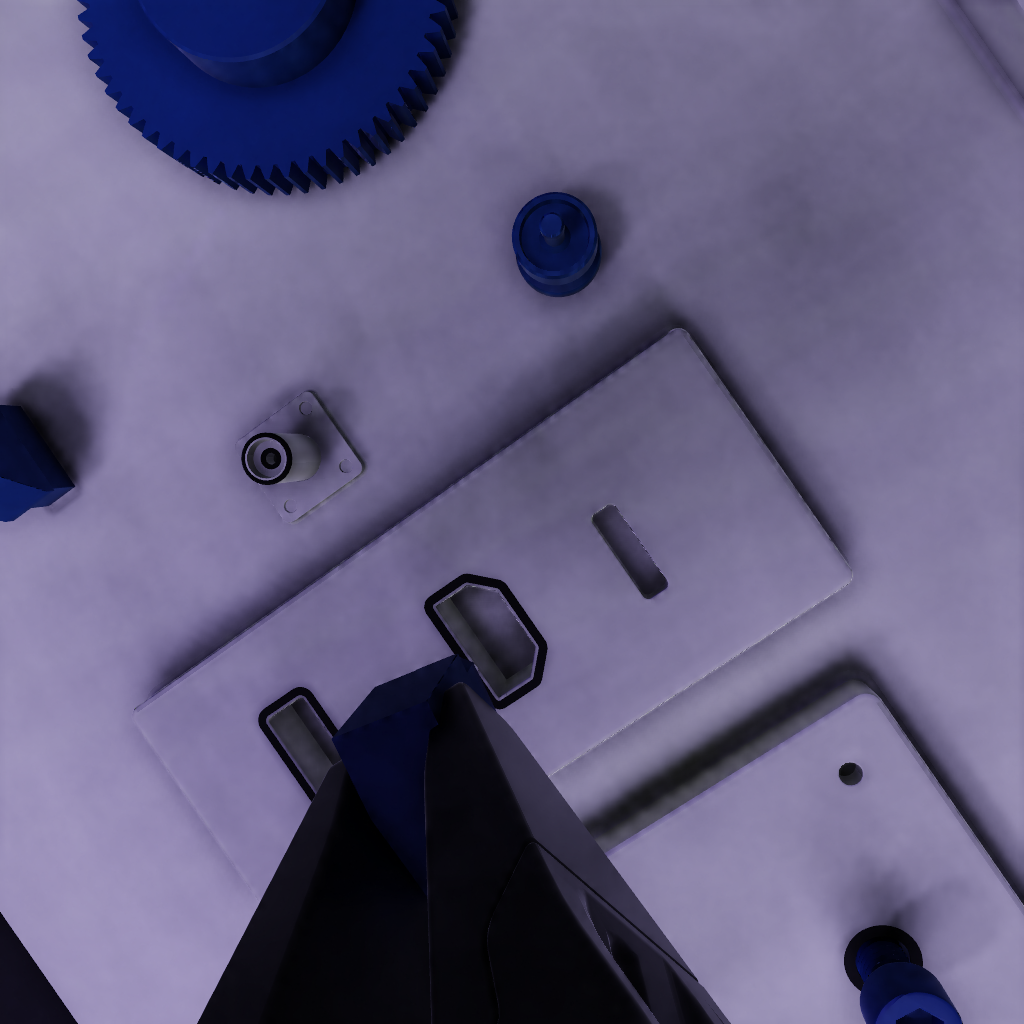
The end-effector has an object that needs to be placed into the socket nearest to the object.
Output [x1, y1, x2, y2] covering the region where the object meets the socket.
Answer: [300, 490, 660, 850]
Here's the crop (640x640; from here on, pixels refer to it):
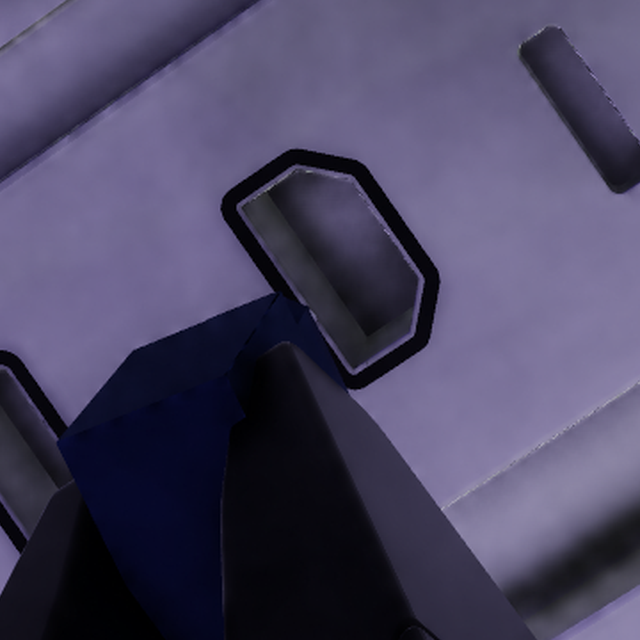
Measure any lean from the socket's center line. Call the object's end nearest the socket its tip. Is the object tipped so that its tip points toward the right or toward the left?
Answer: Its tip points toward the right.
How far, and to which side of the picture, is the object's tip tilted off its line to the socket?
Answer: 3° to the right
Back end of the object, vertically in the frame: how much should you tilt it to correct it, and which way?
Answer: 6°, up
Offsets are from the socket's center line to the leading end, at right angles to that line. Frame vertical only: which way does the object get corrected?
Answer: Toward the top
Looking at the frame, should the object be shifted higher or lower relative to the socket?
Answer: Higher
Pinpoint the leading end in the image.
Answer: [296, 396]
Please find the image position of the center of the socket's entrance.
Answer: [340, 259]
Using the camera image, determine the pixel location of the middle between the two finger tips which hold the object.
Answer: [211, 465]
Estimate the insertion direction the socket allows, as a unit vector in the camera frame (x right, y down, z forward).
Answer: [0.10, -0.07, 0.99]
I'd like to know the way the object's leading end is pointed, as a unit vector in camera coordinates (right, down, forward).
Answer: [0.15, -0.17, 0.97]
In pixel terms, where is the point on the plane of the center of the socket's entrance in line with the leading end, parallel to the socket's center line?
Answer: [340, 312]
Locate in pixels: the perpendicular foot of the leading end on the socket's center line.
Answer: [296, 332]
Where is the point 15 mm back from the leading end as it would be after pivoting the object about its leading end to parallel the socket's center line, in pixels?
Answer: [262, 460]
